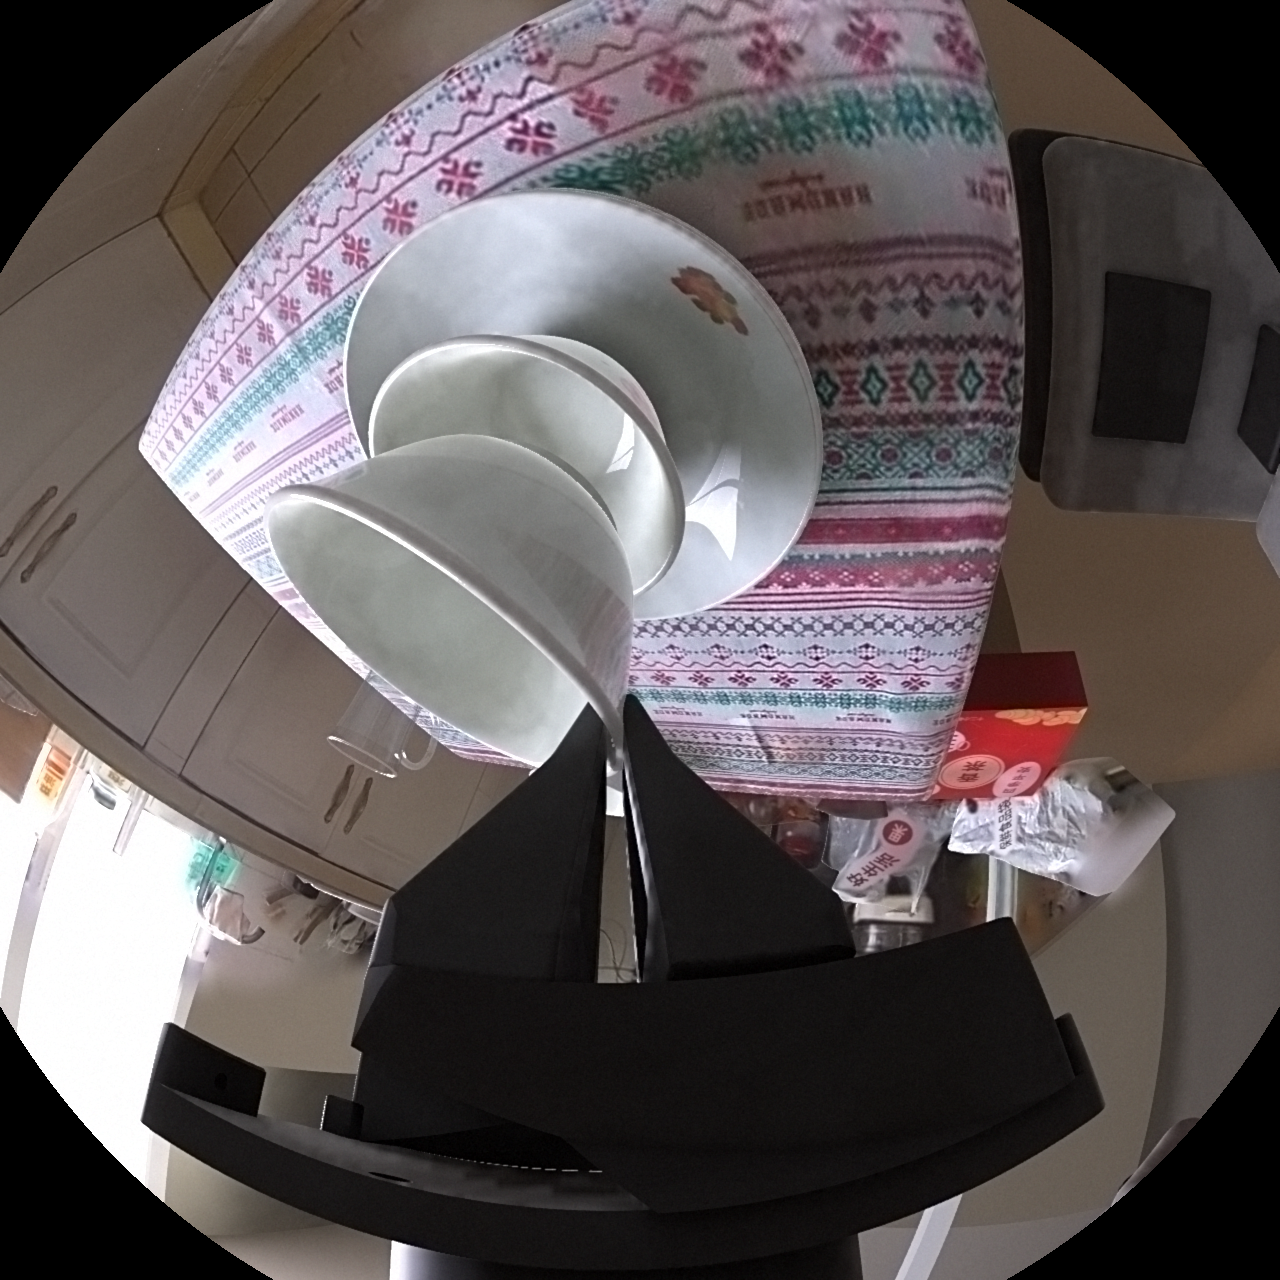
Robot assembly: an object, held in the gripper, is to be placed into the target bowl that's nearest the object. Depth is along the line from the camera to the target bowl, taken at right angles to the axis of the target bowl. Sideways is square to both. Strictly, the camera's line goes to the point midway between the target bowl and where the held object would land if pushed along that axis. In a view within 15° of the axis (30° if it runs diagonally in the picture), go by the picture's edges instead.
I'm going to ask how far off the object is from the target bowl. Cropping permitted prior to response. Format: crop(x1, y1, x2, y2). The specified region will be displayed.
crop(290, 120, 930, 760)
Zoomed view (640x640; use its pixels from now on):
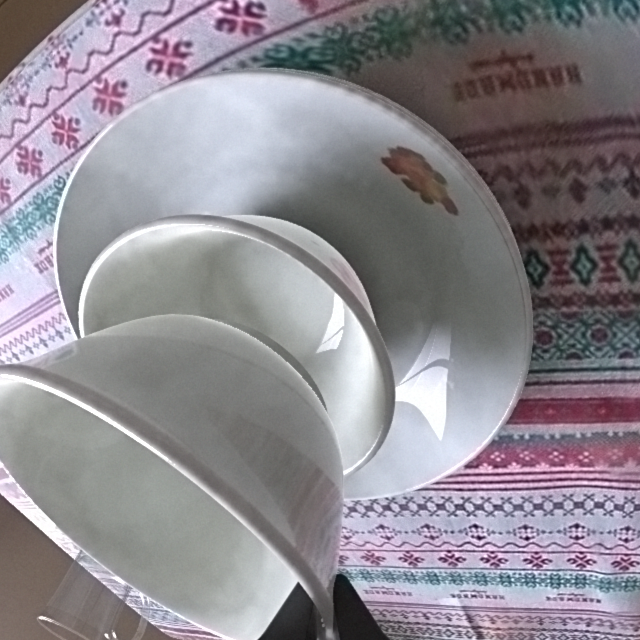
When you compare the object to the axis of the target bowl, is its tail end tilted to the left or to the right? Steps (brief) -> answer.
Leading end at (245, 395)
50 mm back along its center line: (143, 530)
If it were straight, that would be at (168, 536)
The difference has a component of 24.8 px to the left
At about 4.08 px/mm, that's 24.8 / 4.08 = 6.1 mm
Its tail end leans asin(6.1 / 50) = 7° that way, so its leading end points to the right
So: Left
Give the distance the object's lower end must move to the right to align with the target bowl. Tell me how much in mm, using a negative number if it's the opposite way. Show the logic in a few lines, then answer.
Leading end at (245, 395), target bowl at (219, 378)
Gap along the axis ≈ 7.1 mm
Pushed straight in, it lands at (254, 380)
Its miss has a component of 30.6 px to the right
Scale that way ≈ 3.24 px/mm
Offset = 30.6 / 3.24 = 9.4 mm
So: -9.4
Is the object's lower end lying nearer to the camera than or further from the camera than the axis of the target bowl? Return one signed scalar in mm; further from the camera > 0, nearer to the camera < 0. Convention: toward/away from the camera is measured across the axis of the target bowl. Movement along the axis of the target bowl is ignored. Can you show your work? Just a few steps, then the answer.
Leading end at (245, 395), target bowl at (219, 378)
Gap along the axis ≈ 7.1 mm
Pushed straight in, it lands at (254, 380)
Its miss has a component of 17.0 px nearer to the camera
Scale that way ≈ 2.22 px/mm
Offset = 17.0 / 2.22 = 7.7 mm
So: -7.7
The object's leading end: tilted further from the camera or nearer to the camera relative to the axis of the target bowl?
Nearer
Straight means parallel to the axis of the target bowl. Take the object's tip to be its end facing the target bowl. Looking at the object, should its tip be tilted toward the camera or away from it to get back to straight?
away
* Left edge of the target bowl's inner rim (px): (85, 299)
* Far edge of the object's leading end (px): (221, 434)
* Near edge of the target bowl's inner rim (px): (294, 259)
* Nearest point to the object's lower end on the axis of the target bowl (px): (210, 393)
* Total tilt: 10°
